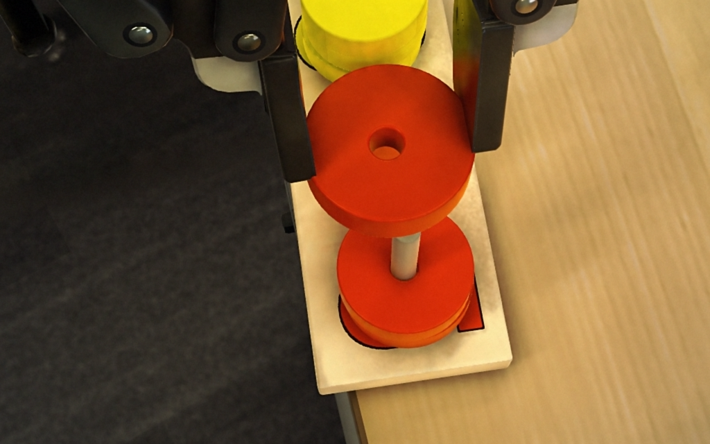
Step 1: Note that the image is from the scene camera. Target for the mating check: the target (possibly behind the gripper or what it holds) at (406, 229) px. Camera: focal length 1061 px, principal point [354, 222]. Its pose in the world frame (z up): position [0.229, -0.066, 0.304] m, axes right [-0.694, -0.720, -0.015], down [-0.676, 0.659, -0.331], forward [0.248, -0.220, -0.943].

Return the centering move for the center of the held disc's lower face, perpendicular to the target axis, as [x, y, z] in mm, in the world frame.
[-8.9, 1.9, 0.0]

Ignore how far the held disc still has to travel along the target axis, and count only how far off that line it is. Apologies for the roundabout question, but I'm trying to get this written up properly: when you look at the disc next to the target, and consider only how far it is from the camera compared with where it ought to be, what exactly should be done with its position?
Move it closer to the camera

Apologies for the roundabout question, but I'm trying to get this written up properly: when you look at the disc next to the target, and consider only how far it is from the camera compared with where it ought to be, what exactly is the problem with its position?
It's too far from the camera

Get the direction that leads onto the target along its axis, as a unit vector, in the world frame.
[0.00, 0.00, -1.00]

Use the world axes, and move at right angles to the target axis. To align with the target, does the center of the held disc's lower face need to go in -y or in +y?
+y

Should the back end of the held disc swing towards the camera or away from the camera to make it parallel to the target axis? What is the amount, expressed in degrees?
Towards, 1°

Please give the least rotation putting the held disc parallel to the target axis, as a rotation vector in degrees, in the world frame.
[-1, -1, 0]

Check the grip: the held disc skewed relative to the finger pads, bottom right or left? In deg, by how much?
0°
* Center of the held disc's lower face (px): [387, 159]
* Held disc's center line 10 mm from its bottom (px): [388, 140]
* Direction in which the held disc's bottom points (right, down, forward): [0.01, 0.35, 0.94]
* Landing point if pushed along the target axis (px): [386, 199]
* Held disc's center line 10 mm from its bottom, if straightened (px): [388, 141]
